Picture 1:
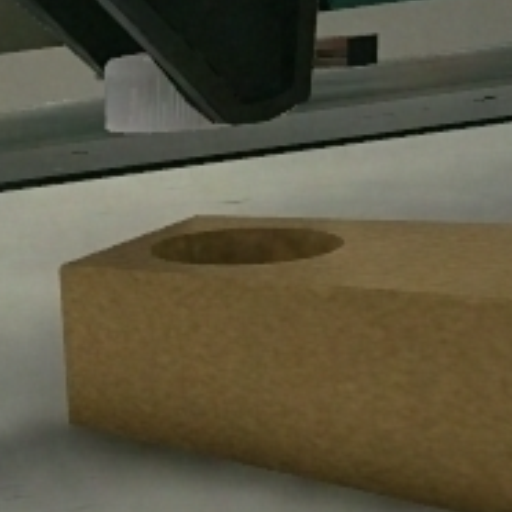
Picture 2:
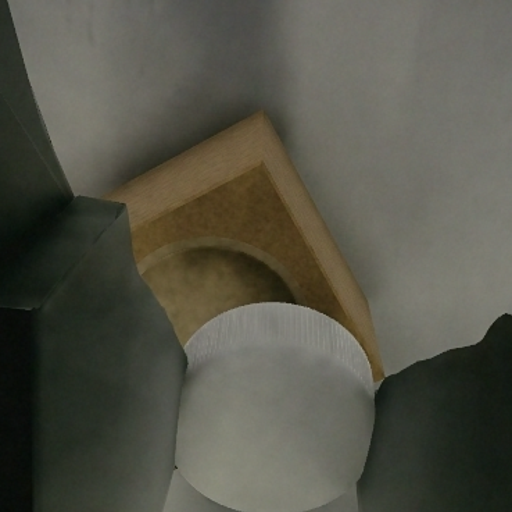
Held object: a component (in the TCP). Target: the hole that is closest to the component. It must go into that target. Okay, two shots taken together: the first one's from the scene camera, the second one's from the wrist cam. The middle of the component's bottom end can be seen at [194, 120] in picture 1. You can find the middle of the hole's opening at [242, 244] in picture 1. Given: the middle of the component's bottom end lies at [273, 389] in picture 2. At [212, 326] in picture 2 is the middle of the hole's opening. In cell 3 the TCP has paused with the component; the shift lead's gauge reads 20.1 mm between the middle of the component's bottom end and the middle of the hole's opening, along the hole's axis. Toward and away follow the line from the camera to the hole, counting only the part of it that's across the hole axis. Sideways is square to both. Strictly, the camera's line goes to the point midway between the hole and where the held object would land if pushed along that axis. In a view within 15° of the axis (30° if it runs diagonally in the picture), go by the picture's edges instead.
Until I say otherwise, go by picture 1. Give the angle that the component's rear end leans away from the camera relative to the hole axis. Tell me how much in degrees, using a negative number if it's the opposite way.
-1
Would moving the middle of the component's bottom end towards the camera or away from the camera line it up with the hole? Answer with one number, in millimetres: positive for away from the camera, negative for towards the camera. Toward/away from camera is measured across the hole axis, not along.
-7.3
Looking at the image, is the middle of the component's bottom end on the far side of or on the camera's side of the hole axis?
Far side
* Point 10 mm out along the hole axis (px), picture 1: [241, 183]
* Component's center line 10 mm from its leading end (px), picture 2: [272, 433]
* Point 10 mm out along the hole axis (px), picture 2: [208, 359]
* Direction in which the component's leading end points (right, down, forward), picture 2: [0.00, -0.50, 0.87]
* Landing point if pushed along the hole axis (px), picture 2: [272, 317]
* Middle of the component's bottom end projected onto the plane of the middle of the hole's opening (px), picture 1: [197, 238]
